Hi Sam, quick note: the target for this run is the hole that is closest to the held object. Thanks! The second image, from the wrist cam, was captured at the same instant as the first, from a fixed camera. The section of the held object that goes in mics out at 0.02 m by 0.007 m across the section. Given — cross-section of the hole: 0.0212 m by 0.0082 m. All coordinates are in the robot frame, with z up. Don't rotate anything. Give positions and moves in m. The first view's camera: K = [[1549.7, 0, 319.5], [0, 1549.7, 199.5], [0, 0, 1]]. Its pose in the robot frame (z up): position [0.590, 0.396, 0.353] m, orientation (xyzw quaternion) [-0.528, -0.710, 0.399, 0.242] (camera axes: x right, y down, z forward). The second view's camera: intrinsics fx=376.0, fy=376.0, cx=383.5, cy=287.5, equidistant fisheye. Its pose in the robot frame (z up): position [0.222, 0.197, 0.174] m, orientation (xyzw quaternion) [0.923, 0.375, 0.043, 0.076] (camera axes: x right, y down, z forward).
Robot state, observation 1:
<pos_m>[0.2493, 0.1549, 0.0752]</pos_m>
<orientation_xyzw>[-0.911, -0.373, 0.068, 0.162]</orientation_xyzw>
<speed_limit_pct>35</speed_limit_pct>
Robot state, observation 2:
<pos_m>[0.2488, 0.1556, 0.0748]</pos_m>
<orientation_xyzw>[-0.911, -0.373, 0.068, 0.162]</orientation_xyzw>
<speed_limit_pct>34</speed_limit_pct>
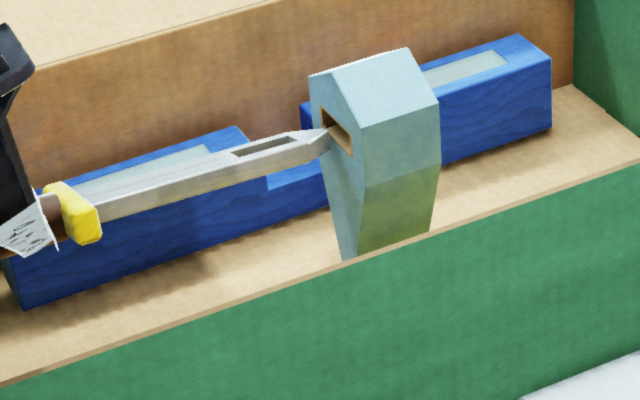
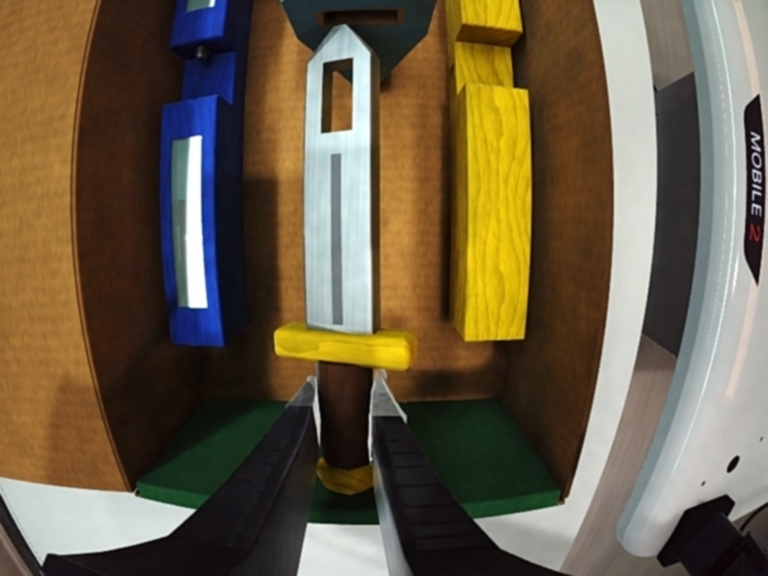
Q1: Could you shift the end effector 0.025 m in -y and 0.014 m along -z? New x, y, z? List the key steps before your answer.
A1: Now at [0.2488, 0.1556, 0.0748]
Move by [0.0000, -0.0250, -0.0140]
x: 0.2488 + 0.0000 = 0.2488
y: 0.1556 - 0.0250 = 0.1306
z: 0.0748 - 0.0140 = 0.0608
Answer: [0.2488, 0.1306, 0.0608]
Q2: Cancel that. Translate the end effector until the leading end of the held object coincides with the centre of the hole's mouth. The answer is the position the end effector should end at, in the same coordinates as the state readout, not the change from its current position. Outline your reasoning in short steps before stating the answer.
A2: Now at [0.2488, 0.1556, 0.0748]
Move by [0.0028, 0.0041, 0.0050]
x: 0.2488 + 0.0028 = 0.2516
y: 0.1556 + 0.0041 = 0.1597
z: 0.0748 + 0.0050 = 0.0798
Answer: [0.2516, 0.1597, 0.0798]
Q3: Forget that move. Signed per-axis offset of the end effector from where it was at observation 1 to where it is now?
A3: [-0.0005, 0.0007, -0.0004]
